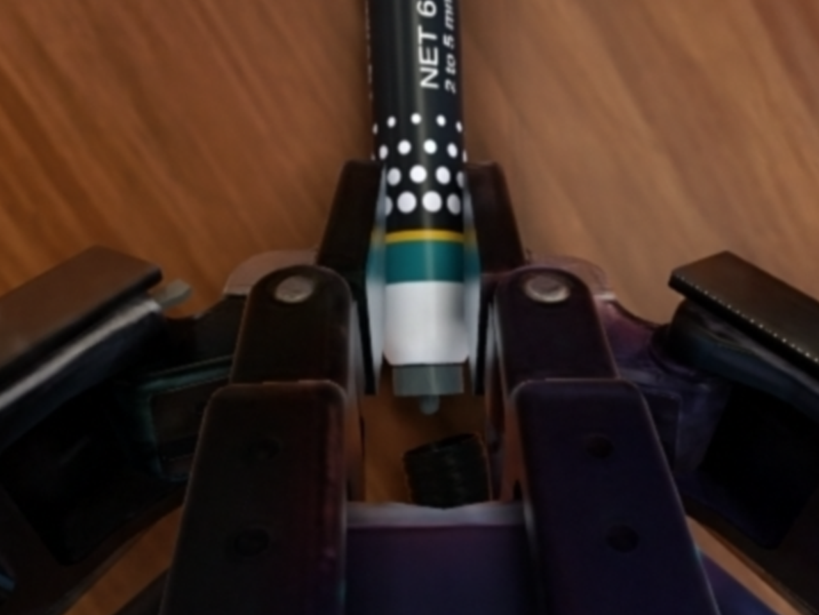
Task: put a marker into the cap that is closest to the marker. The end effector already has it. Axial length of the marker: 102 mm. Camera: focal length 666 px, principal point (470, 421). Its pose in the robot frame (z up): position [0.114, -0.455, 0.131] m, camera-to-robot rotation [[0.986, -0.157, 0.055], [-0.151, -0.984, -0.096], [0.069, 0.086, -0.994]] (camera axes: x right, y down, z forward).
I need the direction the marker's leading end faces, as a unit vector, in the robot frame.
[-0.12, -0.99, 0.02]
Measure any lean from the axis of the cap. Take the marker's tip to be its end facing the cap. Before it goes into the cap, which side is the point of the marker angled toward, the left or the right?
It's angled toward the left.
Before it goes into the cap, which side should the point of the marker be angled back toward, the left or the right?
It should be angled back toward the right.
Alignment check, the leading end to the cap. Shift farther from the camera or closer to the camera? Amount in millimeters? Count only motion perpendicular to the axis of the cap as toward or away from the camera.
Can't tell exactly from this view: probably between 4 mm closer and 8 mm farther. I'd look again from closer, or from another side.
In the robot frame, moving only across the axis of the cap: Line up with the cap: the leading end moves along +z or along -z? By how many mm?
Hard to tell from this view: somewhere between 3 mm -z and 9 mm +z. I'd look again from closer, or from another side.
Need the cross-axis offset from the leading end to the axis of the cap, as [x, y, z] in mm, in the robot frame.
[0.2, 0.0, -0.1]
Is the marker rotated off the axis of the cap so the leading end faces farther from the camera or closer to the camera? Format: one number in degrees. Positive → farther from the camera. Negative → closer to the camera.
-1
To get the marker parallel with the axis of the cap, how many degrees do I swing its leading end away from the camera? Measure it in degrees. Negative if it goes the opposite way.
1
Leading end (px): (429, 414)
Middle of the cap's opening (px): (439, 444)
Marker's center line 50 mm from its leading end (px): (418, 134)
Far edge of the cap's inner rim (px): (438, 440)
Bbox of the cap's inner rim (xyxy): [402, 433, 476, 456]
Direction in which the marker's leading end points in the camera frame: [0.04, 1.00, 0.07]
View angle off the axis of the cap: 83°
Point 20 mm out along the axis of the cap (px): (409, 339)
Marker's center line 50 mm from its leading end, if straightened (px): (350, 142)
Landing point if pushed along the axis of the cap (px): (438, 445)
